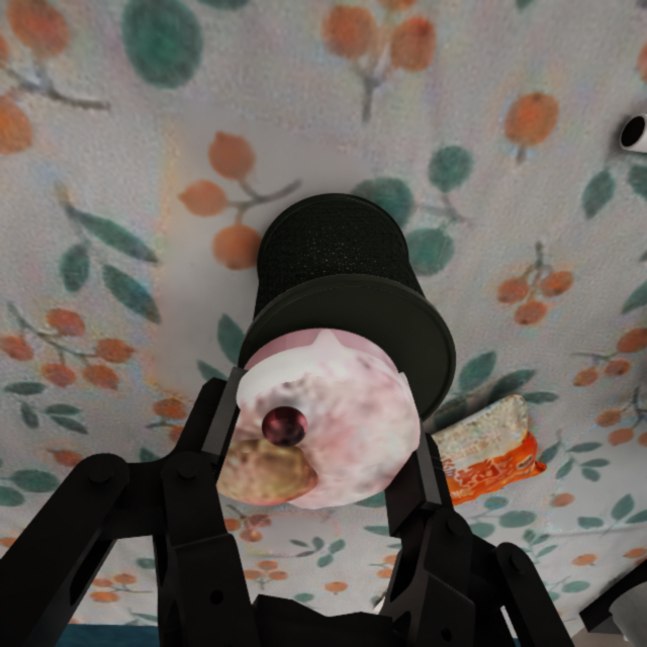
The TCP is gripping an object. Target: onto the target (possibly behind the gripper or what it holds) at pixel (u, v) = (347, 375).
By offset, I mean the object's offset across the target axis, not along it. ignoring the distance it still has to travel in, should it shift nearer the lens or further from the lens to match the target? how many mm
nearer the lens, 4 mm
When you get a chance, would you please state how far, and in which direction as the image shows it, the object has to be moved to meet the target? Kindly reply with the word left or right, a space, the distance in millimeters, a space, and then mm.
right 11 mm
